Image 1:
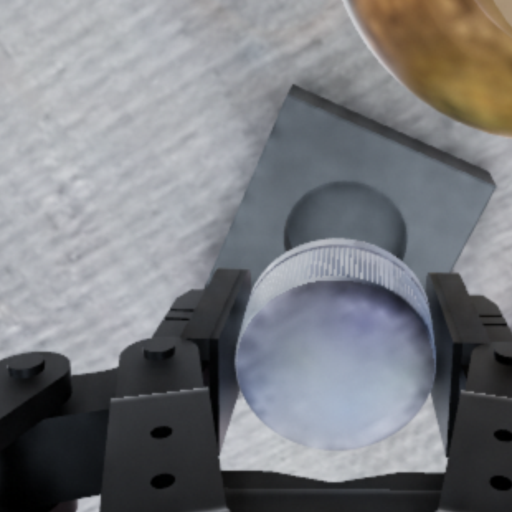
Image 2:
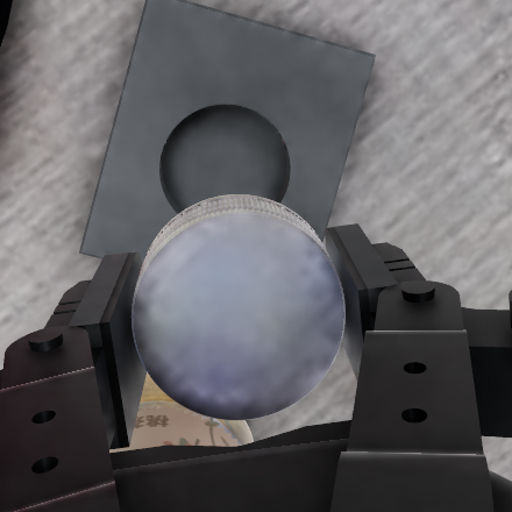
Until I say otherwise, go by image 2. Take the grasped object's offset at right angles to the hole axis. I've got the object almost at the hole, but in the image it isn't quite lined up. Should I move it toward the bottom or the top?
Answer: top
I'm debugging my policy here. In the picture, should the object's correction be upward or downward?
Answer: Upward
